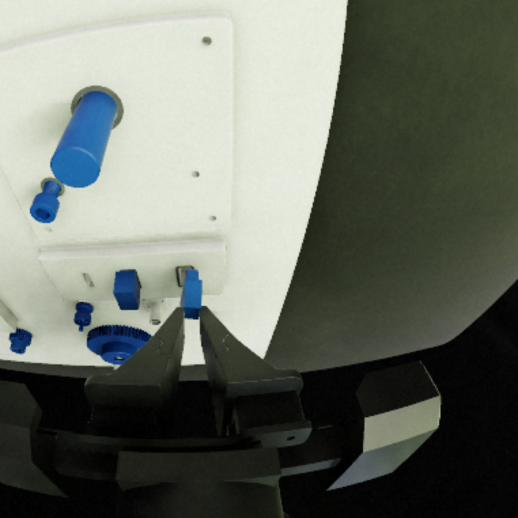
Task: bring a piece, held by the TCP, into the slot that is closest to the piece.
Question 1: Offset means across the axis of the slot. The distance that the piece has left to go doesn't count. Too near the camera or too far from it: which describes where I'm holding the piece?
Too near the camera.
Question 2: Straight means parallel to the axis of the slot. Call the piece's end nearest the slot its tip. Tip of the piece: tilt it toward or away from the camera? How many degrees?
Toward, 12°
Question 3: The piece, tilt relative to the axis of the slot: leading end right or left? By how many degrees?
0 deg
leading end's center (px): (190, 280)
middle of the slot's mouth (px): (185, 276)
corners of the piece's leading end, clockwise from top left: (186, 268), (198, 269), (193, 291), (182, 290)
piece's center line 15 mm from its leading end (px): (190, 299)
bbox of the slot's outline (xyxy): [178, 267, 192, 285]
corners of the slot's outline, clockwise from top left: (178, 268), (190, 267), (192, 285), (180, 285)
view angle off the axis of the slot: 55 deg
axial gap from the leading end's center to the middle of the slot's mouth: 9.6 mm
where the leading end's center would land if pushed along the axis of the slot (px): (189, 267)
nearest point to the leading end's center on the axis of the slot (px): (186, 289)
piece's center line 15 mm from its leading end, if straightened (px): (191, 302)
